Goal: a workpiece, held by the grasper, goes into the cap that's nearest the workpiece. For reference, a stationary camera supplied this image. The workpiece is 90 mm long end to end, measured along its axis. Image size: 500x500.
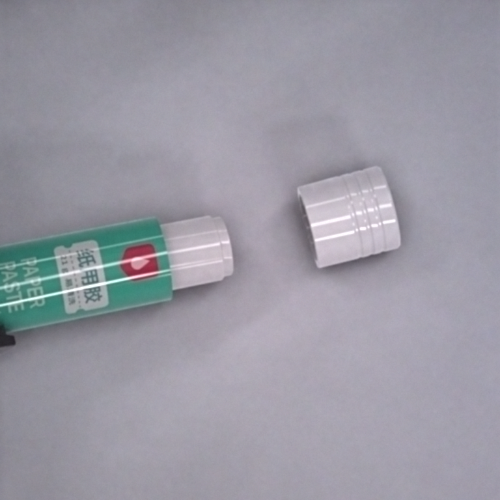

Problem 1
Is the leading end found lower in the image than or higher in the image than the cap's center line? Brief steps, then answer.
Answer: Leading end at (225, 245), cap at (308, 227)
Gap along the axis ≈ 25.3 mm
Pushed straight in, it lands at (307, 224)
Its miss has a component of 3.1 px toward the top of the picture
Scale that way ≈ 3.35 px/mm
Offset = 3.1 / 3.35 = 0.9 mm
Answer: Higher

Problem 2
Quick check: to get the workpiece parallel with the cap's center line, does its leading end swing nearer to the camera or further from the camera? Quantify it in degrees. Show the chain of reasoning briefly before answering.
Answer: If it were straight, the workpiece would be seen about 90° from end-on
It's seen about 79° from end-on
Its back end leans 90 - 79 = 11° nearer to the camera, so its leading end points further from the camera
Answer: Nearer, 11 degrees
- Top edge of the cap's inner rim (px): (299, 193)
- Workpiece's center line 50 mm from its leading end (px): (58, 278)
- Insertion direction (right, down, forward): [0.97, -0.25, 0.02]
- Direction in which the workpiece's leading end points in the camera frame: [0.96, -0.19, 0.20]
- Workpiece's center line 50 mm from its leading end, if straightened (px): (62, 288)
